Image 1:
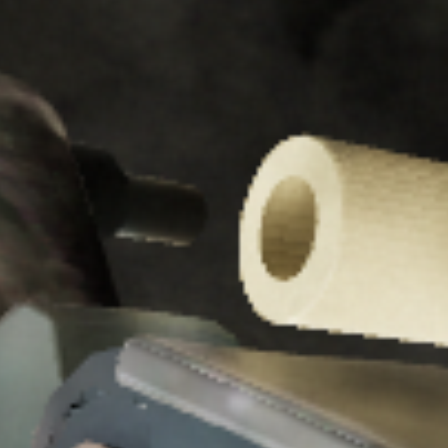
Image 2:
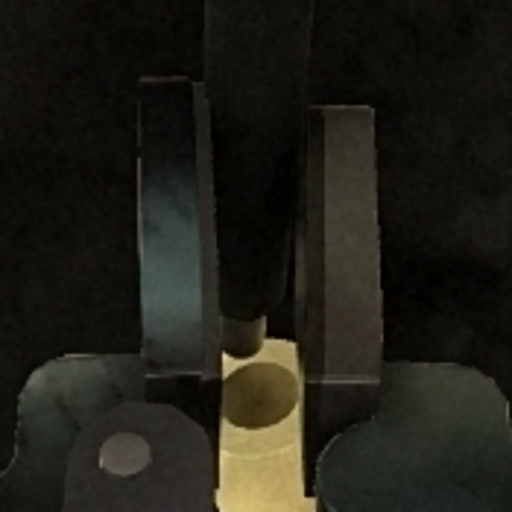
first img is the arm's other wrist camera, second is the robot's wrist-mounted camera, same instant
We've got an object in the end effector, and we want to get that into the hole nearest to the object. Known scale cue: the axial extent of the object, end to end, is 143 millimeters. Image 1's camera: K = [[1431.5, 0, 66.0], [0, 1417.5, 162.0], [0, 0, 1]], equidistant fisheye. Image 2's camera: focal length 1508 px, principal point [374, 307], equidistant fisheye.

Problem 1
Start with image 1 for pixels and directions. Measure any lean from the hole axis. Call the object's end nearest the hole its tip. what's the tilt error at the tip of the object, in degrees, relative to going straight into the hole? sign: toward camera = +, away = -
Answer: -17°
